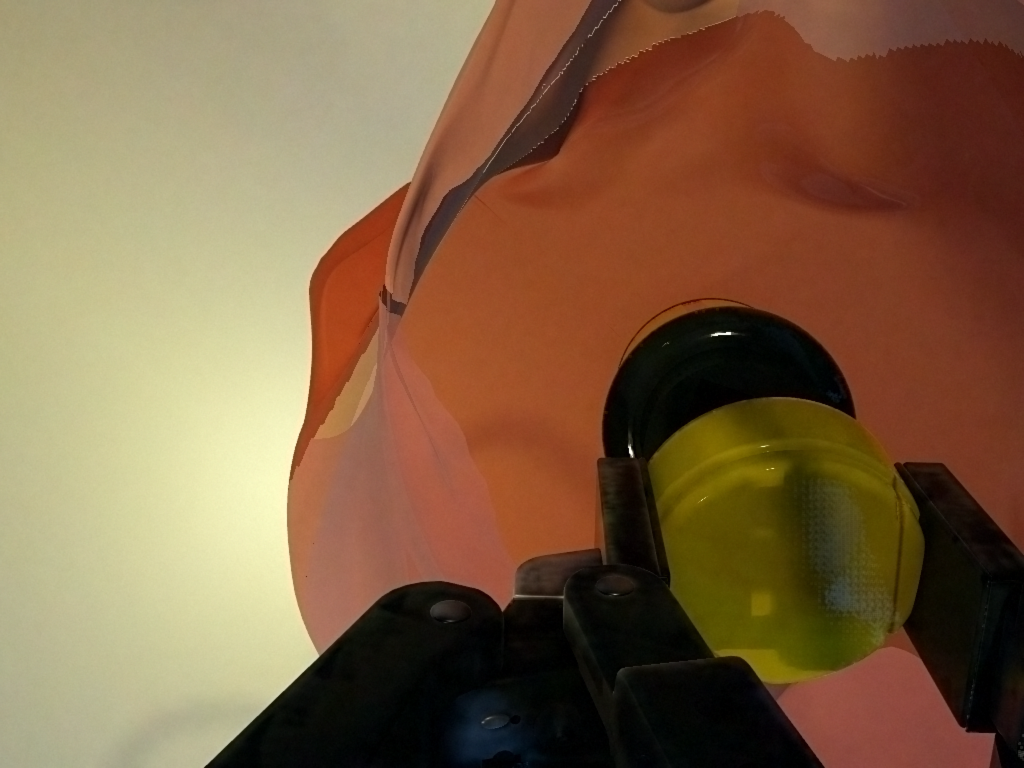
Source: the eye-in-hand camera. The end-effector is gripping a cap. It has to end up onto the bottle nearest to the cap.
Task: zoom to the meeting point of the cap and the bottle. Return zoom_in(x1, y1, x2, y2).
zoom_in(510, 180, 1000, 670)
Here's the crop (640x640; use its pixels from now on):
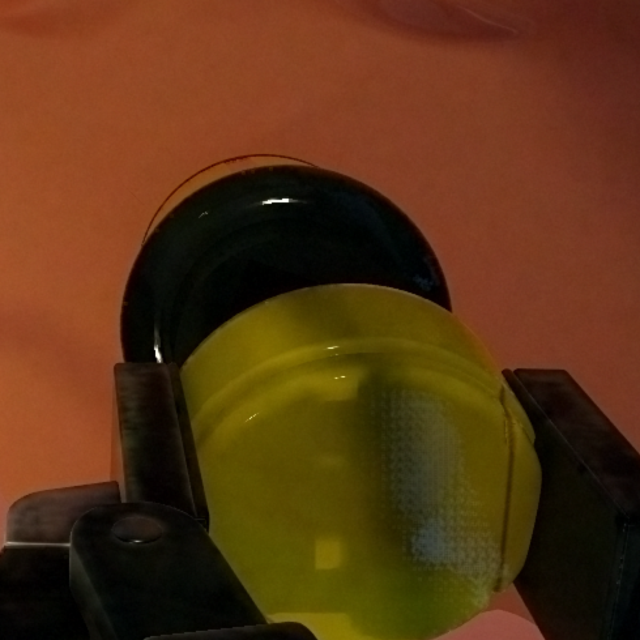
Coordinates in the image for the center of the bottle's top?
[297, 358]
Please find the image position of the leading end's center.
[330, 432]
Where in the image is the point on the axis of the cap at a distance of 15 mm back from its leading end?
[356, 514]
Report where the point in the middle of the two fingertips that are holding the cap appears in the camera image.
[328, 441]
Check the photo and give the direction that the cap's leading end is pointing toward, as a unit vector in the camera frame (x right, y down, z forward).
[0.02, -0.48, 0.88]
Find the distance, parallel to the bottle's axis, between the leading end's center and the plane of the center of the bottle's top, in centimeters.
Unclear when looking along the axis: about 0.8 to 2.9 cm. A side view would settle it.
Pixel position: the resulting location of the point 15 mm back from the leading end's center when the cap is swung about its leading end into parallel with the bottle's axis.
[344, 462]
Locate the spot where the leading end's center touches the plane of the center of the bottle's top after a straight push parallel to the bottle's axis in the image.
[312, 392]
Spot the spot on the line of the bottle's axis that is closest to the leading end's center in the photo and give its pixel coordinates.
[313, 394]
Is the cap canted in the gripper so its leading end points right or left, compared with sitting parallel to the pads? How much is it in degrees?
Left, 1 deg
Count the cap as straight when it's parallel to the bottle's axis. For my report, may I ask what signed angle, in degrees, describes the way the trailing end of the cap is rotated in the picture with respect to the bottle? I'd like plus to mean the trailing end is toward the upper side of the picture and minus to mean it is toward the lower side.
-23°
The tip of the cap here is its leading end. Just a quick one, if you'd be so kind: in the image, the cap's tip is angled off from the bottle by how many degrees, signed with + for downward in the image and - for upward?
-23°
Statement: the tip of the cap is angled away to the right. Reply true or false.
false
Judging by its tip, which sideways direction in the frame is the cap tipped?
Left
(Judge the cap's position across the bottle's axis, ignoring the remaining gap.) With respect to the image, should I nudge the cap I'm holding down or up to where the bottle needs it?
up
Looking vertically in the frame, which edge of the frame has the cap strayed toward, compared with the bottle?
The bottom edge
